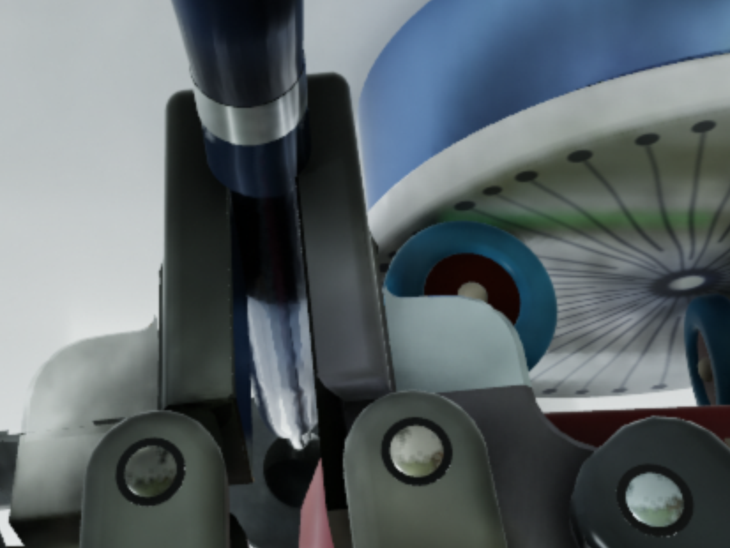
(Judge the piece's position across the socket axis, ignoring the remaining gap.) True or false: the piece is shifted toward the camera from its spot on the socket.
False
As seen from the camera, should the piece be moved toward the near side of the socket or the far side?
near
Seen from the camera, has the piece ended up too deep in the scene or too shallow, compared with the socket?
Too deep
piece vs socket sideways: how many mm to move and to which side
1.7 mm, right
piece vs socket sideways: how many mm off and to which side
1.7 mm, left
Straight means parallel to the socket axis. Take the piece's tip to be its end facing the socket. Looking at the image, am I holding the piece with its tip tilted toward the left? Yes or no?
No
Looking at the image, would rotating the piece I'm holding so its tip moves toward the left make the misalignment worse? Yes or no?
No
